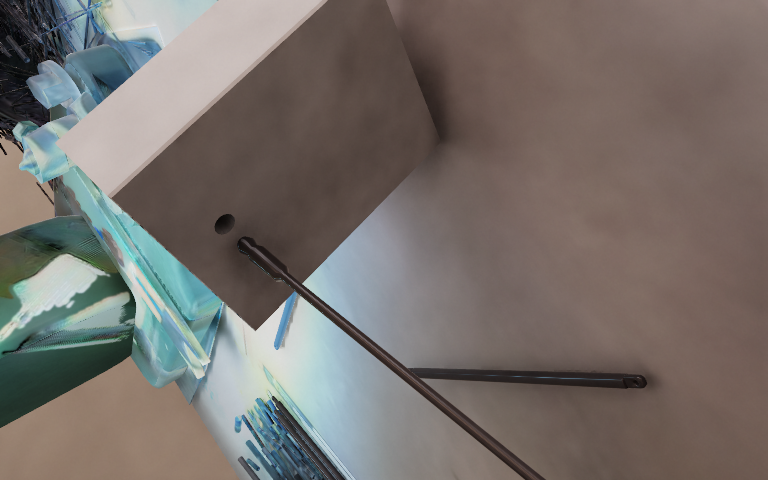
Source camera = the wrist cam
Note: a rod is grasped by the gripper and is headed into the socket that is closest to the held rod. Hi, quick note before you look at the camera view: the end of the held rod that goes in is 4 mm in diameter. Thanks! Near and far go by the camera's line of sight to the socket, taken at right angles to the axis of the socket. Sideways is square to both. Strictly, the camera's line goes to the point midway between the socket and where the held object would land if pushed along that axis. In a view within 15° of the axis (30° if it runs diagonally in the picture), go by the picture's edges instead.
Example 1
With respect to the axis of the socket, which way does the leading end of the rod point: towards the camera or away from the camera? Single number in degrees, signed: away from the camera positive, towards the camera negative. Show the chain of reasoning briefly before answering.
If it were straight, the rod would be seen about 45° from end-on
It's seen about 48° from end-on
Its back end leans 48 - 45 = 3° away from the camera, so its leading end points towards the camera
Answer: -3
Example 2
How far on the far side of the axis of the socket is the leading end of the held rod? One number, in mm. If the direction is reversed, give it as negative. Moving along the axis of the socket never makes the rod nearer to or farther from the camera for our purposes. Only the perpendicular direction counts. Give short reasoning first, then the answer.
Leading end at [241, 241], socket at [224, 224]
Gap along the axis ≈ 0.7 mm
Pushed straight in, it lands at [240, 240]
Its miss has a component of 22.0 px away from the camera
Scale that way ≈ 3.57 px/mm
Offset = 22.0 / 3.57 = 6.2 mm
Answer: +6.2
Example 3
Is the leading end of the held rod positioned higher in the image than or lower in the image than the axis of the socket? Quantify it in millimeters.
0.4 mm lower
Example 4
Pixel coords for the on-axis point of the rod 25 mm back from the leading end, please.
[319, 304]
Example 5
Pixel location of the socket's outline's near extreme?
[218, 218]
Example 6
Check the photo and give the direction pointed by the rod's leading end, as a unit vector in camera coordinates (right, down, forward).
[-0.69, -0.47, 0.55]
